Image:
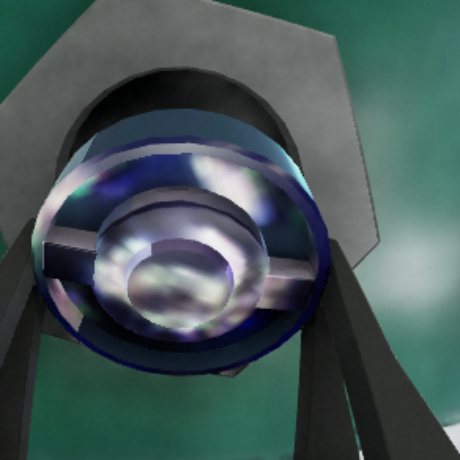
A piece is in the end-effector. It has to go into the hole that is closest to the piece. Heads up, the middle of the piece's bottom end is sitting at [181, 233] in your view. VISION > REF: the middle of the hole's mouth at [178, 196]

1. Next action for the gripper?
Tilt the piece's back end 16 degrees up in the image, pivoting on its leading end. Move the piece 7.2 mm up in the image. Then push it straight in.
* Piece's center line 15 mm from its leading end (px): [180, 270]
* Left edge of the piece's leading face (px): [53, 229]
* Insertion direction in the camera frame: [-0.02, -0.08, 1.00]
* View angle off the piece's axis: 33 degrees
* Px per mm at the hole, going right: 3.8
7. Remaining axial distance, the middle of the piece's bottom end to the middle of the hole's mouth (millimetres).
Unclear when looking along the axis: probably 6 to 19 mm. A look from the side would help.
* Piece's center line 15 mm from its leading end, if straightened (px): [181, 253]
